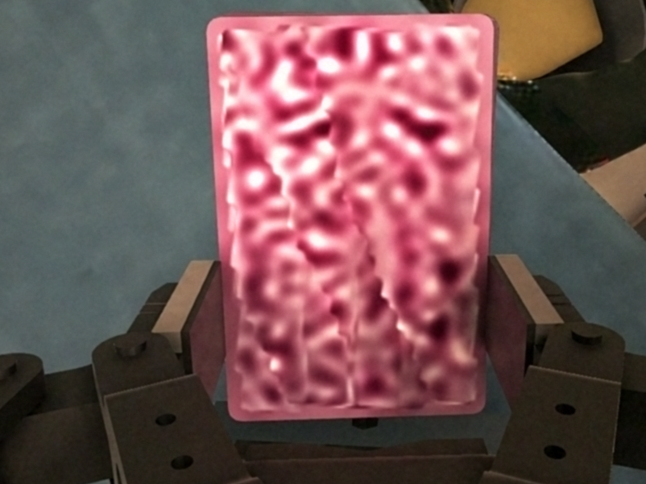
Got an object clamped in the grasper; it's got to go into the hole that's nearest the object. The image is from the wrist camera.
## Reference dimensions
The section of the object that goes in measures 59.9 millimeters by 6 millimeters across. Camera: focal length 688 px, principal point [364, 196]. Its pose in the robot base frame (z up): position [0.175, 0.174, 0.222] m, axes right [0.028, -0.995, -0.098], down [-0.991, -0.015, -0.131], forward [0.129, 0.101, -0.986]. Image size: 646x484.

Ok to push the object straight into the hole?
No. Roll the object 8° clockwise, as seen from its back end. Then guide it straight in.
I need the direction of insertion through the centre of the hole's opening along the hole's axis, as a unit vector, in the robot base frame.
[-0.95, 0.00, -0.33]
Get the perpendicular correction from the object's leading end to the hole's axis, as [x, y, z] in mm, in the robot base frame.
[-0.2, -0.2, 0.6]
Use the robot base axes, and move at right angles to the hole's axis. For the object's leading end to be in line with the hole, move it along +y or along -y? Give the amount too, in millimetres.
-y, 0.2 mm
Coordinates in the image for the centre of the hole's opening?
[357, 455]
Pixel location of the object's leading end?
[356, 412]
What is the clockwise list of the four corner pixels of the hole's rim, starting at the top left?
[235, 439], [488, 452], [491, 472], [225, 458]
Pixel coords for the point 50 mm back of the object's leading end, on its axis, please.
[356, 204]
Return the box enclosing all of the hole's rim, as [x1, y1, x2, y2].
[225, 439, 491, 472]
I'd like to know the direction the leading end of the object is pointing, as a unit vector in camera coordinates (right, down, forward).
[0.00, 0.98, 0.19]
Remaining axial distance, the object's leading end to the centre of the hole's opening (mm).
10.7 mm
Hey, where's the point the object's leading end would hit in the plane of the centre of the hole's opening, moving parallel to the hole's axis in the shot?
[357, 453]
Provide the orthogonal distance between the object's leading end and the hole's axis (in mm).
0.7 mm
